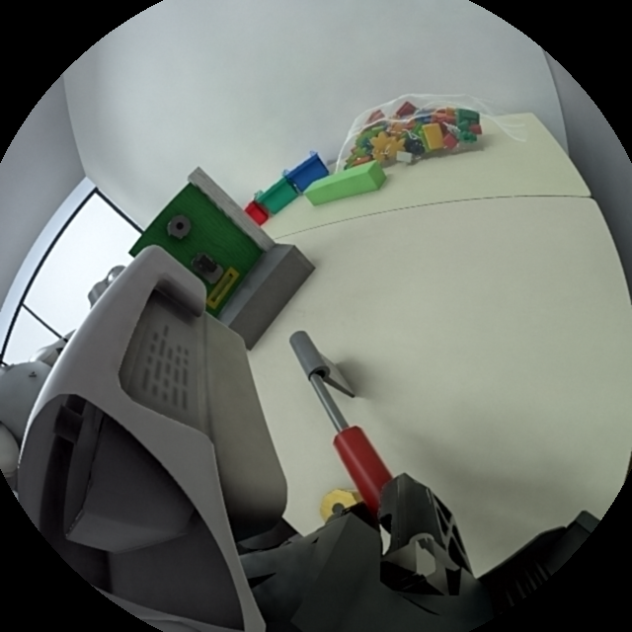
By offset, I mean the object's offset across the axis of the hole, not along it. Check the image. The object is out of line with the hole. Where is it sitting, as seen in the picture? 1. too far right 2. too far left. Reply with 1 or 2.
2

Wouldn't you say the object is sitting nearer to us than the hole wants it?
Yes
